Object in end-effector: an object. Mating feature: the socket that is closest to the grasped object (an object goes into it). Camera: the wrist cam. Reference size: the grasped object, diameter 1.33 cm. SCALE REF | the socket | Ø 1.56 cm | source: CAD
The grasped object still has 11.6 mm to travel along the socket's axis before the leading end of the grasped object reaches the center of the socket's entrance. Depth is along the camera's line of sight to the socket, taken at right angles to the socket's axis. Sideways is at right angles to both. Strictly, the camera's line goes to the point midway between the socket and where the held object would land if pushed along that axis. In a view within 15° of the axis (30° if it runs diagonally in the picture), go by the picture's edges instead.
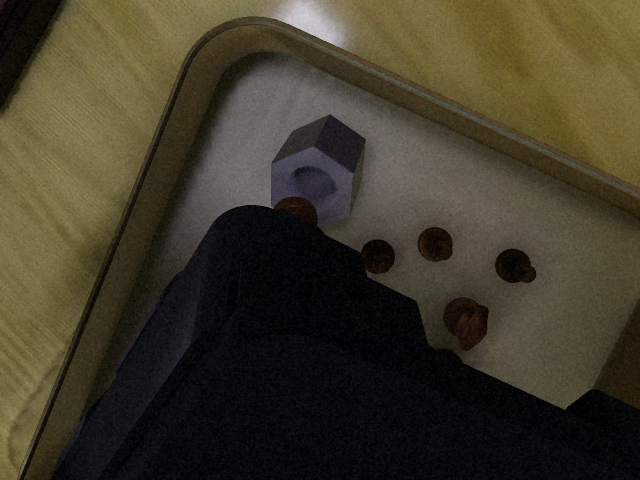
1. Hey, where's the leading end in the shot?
(294, 215)
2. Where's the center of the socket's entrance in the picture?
(310, 190)
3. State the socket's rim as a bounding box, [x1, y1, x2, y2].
[285, 166, 336, 213]
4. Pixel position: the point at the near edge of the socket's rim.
(321, 168)
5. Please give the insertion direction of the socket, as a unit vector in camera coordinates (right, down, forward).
[0.18, -0.48, 0.86]
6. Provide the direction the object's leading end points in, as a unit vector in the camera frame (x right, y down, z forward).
[-0.05, -0.58, 0.81]
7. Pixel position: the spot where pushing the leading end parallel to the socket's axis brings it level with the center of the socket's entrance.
(302, 198)
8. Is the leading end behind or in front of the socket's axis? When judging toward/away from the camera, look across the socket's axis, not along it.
Behind
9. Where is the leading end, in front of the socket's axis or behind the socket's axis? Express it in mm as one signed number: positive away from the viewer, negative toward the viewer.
4
